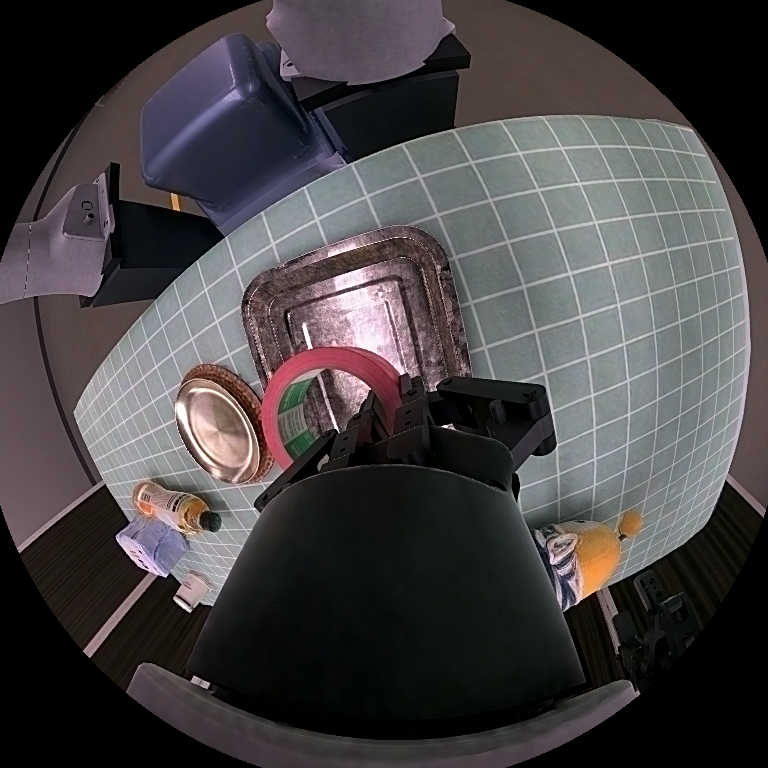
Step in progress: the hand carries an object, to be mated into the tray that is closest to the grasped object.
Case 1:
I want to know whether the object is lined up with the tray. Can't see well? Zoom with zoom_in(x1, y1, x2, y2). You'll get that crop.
zoom_in(140, 150, 600, 610)
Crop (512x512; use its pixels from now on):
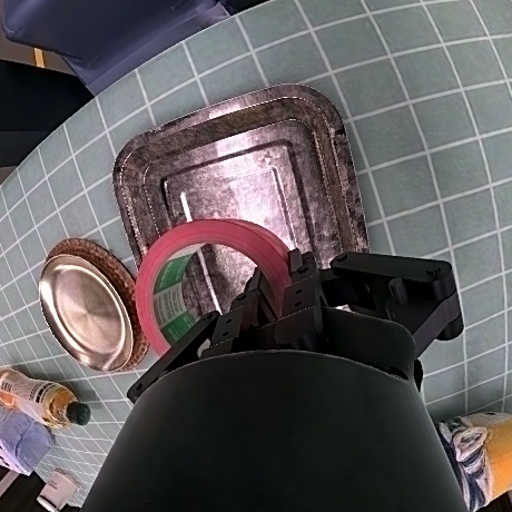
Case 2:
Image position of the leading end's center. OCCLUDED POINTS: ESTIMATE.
(231, 292)
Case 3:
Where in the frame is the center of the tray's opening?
(246, 275)
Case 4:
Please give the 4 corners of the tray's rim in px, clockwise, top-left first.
(115, 159), (318, 89), (375, 381), (201, 399)
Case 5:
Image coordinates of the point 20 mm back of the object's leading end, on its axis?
(222, 299)
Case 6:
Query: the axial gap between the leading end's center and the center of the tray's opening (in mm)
22.6
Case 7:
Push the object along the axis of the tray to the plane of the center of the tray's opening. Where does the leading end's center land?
(239, 280)
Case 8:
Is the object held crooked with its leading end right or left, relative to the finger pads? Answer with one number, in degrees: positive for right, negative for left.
0
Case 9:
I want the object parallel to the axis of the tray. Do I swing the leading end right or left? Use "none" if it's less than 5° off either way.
none
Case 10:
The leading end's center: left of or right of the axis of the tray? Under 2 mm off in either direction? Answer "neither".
Left
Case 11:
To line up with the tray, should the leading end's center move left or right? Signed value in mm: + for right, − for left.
+5.7
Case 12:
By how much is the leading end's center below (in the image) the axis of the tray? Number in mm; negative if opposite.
+4.7
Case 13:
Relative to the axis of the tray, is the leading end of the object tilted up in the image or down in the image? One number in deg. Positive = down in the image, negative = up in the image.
+9
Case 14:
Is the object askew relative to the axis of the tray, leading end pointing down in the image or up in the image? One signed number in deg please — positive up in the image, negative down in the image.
-9
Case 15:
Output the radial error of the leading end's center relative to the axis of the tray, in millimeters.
7.3
